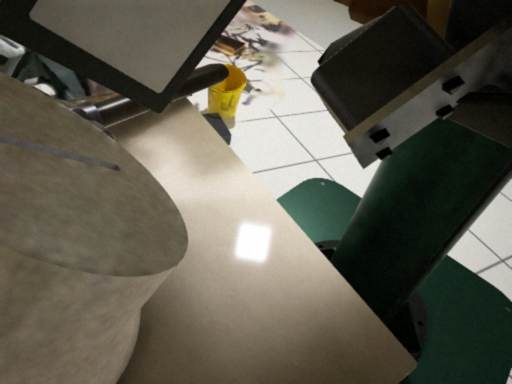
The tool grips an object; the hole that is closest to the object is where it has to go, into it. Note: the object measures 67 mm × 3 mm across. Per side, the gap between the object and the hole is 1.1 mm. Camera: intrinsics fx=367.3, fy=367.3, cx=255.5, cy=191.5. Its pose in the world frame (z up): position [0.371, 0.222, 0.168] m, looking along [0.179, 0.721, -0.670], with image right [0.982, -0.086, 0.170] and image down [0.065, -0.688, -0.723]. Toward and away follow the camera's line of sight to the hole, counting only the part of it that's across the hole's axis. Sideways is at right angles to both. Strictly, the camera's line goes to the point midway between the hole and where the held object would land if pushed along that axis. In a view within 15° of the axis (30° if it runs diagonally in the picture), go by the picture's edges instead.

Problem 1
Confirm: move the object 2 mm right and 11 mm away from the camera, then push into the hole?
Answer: Yes. It's already straight, so go ahead.

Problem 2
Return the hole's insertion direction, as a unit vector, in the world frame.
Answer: [-0.55, -0.35, -0.76]

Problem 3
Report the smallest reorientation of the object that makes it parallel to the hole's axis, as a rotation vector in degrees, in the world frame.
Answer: [0, 0, 0]

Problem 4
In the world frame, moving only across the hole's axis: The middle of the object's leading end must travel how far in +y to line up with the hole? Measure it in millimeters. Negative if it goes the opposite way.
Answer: 10
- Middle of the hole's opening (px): (51, 151)
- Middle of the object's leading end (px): (93, 80)
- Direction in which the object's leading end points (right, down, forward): [-0.64, 0.75, 0.16]
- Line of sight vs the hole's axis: 68°
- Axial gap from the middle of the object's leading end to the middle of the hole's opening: 32 mm
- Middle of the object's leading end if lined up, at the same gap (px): (103, 79)
